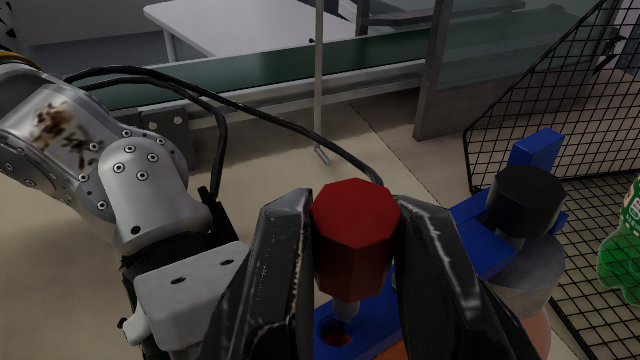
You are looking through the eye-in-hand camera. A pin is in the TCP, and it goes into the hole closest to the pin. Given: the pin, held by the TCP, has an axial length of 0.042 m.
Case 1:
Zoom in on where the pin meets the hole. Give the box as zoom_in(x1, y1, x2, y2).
zoom_in(240, 180, 420, 360)
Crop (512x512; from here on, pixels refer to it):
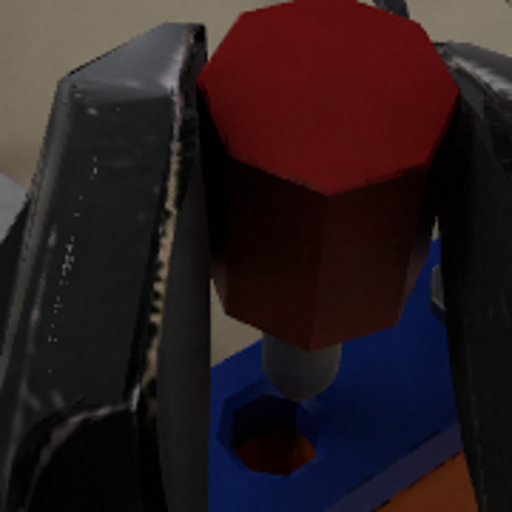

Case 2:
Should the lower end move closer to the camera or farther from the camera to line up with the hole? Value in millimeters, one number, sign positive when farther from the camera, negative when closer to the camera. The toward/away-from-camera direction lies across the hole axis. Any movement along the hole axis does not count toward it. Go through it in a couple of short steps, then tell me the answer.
Lower end at (297, 381), hole at (274, 428)
Gap along the axis ≈ 4.6 mm
Pushed straight in, it lands at (295, 411)
Its miss has a component of 19.0 px farther from the camera
Scale that way ≈ 9.32 px/mm
Offset = 19.0 / 9.32 = 2.0 mm
Answer: -2.0

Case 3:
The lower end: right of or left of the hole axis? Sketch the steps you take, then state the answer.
Lower end at (297, 381), hole at (274, 428)
Gap along the axis ≈ 4.6 mm
Pushed straight in, it lands at (295, 411)
Its miss has a component of 19.4 px right
Scale that way ≈ 10.73 px/mm
Offset = 19.4 / 10.73 = 1.8 mm
Answer: Right

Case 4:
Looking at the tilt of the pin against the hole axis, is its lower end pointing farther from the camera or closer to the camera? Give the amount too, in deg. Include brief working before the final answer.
If it were straight, the pin would be seen about 36° from end-on
It's seen about 28° from end-on
Its rear end leans 36 - 28 = 8° closer to the camera, so its lower end points farther from the camera
Answer: Farther, 8°

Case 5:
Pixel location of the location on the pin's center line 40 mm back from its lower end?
(327, 102)

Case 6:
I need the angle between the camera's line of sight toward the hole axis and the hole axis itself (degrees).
34°

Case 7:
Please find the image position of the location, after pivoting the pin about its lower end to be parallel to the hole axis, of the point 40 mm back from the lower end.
(326, 50)
